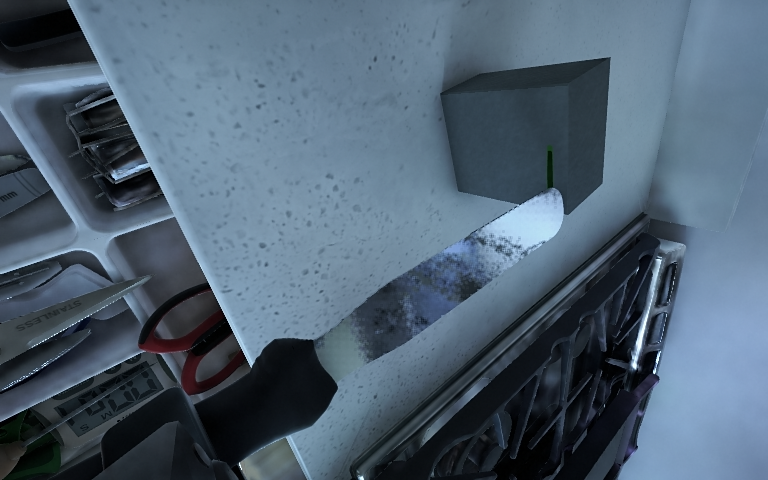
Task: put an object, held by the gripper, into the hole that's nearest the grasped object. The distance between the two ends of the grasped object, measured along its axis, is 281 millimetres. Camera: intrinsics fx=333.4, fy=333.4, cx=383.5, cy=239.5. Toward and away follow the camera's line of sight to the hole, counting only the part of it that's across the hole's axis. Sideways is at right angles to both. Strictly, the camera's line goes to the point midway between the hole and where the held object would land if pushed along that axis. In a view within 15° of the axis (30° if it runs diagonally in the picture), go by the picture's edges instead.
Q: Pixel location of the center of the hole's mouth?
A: (549, 175)
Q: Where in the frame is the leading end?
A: (562, 205)
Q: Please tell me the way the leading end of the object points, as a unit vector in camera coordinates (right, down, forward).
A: [0.81, -0.43, 0.39]
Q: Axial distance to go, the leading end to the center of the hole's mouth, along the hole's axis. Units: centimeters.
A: 1.09 cm
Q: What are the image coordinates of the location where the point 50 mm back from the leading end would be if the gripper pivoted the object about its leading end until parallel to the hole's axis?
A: (506, 255)
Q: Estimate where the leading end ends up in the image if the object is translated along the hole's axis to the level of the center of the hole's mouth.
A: (573, 196)
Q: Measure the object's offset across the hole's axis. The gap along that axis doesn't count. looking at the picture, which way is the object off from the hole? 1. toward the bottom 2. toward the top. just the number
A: 1
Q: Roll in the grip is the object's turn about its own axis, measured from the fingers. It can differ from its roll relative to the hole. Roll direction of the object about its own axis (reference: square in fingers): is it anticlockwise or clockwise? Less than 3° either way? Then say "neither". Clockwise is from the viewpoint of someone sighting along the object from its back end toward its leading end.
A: Anticlockwise
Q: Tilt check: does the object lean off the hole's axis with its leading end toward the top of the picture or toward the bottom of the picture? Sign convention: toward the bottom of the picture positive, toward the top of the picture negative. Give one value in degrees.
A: 6
